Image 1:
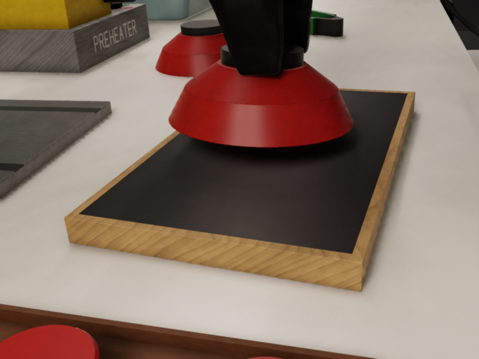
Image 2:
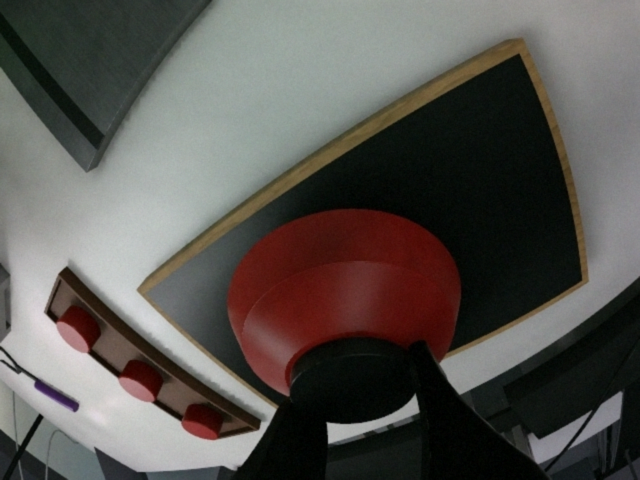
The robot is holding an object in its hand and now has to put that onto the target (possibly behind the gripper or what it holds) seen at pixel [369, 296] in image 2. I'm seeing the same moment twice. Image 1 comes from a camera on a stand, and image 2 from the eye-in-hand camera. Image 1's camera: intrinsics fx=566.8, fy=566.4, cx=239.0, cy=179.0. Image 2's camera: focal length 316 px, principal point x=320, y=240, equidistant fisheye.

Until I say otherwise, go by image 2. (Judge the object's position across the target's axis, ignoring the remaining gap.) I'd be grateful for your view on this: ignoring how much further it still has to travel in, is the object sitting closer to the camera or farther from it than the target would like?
closer
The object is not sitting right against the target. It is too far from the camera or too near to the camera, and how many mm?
Too near to the camera, by 1.5 mm.
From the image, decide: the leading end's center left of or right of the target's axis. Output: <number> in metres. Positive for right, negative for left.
-0.0110
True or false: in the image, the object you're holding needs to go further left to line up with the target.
False
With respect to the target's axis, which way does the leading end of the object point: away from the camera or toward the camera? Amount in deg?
0°
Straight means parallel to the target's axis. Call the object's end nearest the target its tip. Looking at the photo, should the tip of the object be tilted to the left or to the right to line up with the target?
To the right.
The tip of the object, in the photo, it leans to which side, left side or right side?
left
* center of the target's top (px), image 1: x=277, y=141
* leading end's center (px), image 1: x=260, y=118
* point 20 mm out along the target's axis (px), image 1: x=276, y=109
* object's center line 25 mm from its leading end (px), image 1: x=261, y=75
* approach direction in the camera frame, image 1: [0.06, 0.90, 0.43]
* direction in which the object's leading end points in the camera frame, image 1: [-0.01, 0.93, 0.37]
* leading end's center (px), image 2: x=346, y=319
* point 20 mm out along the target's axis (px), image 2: x=371, y=325
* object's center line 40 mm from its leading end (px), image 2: x=354, y=395
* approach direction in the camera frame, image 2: [0.08, -0.49, 0.87]
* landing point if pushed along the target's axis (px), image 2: x=347, y=294
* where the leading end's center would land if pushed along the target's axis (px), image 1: x=261, y=145
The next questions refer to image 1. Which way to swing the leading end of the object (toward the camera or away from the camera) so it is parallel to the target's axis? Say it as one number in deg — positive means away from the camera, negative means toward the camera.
3
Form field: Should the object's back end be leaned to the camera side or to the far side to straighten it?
The back end should be leaned 3° to the camera side.
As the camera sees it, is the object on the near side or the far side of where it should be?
the near side
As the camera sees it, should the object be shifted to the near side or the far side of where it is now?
the far side
